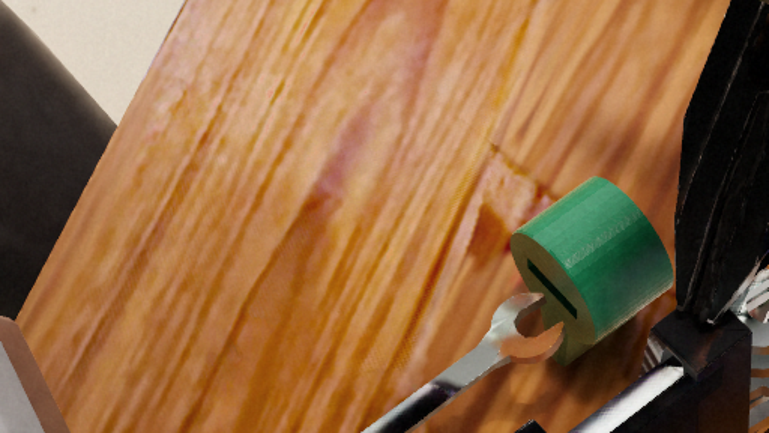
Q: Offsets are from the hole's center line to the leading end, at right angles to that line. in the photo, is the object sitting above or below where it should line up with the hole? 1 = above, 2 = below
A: 2

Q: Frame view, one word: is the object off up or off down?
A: down

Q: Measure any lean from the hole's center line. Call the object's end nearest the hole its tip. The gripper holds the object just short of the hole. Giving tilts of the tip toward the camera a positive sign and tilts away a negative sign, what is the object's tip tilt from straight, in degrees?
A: +9°

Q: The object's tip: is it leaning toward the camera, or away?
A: toward

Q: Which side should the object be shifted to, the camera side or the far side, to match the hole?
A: The camera side, 3.1 mm.

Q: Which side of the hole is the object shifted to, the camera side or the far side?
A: The far side, 3.1 mm.
